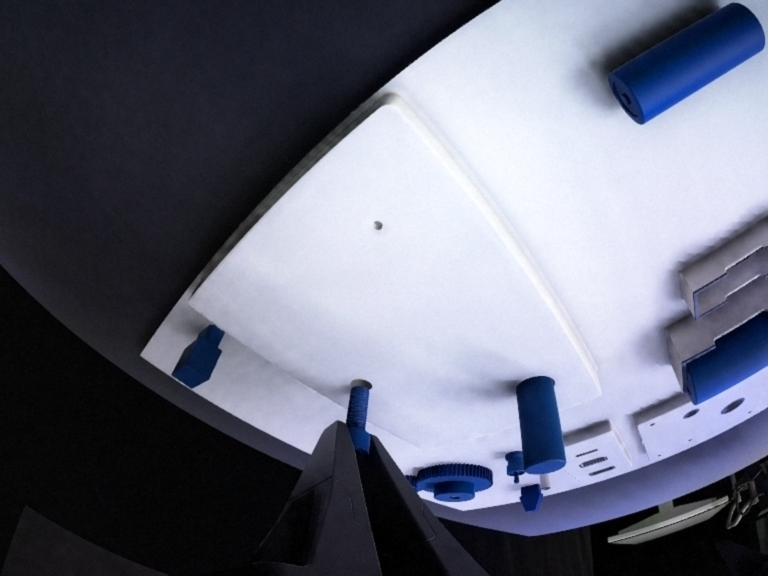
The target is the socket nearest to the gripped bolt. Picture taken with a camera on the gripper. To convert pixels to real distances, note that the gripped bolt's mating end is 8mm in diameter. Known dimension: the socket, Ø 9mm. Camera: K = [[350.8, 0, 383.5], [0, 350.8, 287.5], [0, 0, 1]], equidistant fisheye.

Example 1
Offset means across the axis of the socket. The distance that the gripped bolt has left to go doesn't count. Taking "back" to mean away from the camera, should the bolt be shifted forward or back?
forward

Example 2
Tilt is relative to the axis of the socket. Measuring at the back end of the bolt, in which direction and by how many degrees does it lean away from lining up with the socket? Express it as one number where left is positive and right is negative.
-2°
